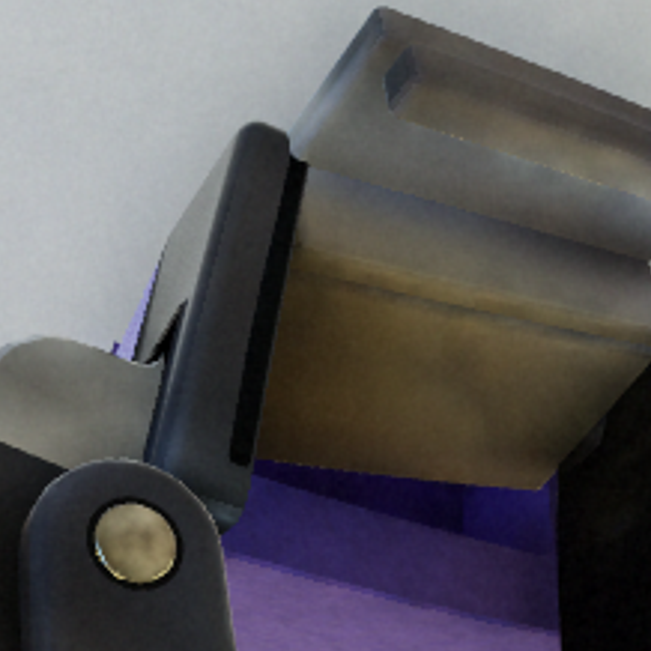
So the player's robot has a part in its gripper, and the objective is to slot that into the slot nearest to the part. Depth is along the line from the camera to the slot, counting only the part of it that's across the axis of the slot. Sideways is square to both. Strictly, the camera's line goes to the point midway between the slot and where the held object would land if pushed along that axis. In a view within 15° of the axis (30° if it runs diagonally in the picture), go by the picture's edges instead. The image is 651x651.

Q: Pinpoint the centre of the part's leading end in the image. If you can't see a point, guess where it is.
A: (366, 396)

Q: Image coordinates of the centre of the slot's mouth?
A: (392, 440)

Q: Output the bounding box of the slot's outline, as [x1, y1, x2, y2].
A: [202, 313, 552, 558]

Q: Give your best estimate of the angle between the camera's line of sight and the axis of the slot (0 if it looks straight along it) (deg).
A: 42

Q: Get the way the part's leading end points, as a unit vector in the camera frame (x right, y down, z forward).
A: [-0.51, 0.59, 0.63]

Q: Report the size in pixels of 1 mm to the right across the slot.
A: 8.5

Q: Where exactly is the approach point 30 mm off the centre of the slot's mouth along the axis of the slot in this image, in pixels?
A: (532, 288)

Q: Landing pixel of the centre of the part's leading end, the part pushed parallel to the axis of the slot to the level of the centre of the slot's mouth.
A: (341, 426)

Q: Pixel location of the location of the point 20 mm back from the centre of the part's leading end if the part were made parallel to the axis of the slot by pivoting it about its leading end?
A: (456, 289)

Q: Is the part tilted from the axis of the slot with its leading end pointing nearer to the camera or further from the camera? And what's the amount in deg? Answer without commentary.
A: 2 degrees further

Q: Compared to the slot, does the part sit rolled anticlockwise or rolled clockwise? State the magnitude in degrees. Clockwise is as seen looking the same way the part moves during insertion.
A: 12 degrees anticlockwise

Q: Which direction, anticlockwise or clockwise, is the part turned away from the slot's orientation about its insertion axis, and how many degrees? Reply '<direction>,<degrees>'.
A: anticlockwise,12

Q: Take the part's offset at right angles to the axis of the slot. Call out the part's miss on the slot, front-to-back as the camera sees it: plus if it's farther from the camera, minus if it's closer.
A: -3.6 mm

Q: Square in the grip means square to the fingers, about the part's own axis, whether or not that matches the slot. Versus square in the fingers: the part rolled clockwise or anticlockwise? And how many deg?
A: 12 degrees anticlockwise
